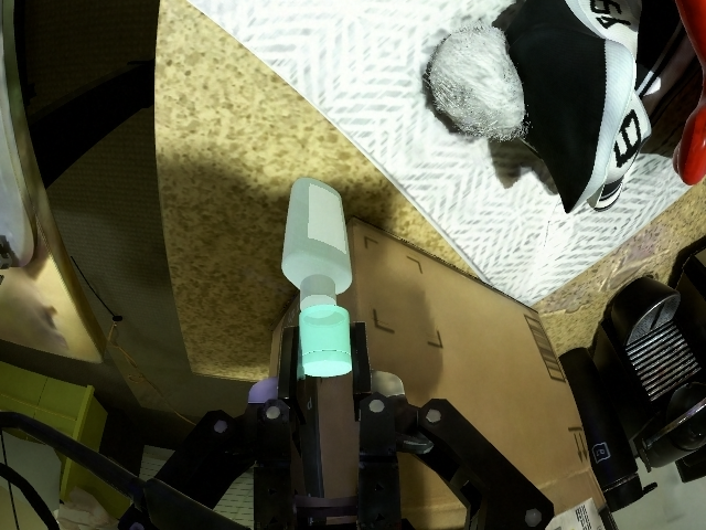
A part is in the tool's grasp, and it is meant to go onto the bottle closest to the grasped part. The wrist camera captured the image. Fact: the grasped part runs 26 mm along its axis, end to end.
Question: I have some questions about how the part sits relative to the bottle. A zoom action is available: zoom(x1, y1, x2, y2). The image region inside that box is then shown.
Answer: zoom(250, 260, 380, 390)
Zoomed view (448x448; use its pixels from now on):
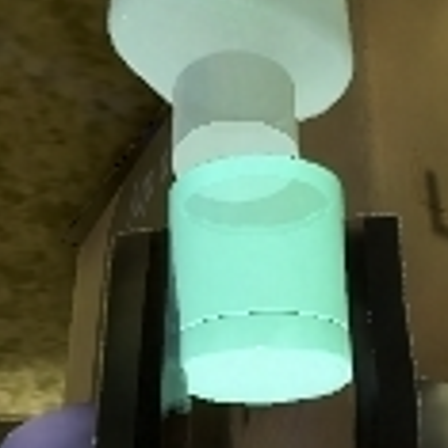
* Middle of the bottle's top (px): (235,162)
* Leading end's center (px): (255,193)
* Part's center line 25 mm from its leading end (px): (263,375)
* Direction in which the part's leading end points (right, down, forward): [-0.08, -0.82, 0.57]
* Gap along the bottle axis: 8.4 mm
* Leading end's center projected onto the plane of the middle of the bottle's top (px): (254,145)

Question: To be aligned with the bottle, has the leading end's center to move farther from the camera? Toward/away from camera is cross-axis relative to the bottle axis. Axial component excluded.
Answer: Yes

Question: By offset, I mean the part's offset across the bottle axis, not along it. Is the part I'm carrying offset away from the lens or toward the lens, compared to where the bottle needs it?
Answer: It's offset toward the lens.

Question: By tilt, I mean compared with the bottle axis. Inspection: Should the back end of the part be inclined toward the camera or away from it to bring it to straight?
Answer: The back end should be inclined 13° toward the camera.

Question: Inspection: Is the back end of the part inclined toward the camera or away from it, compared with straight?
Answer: The back end is inclined 13° away from the camera.

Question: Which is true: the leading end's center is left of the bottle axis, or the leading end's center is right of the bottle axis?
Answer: Right

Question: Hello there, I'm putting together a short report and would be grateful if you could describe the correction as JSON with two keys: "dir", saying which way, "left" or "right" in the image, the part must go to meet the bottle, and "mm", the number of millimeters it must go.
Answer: {"dir": "left", "mm": 2.5}
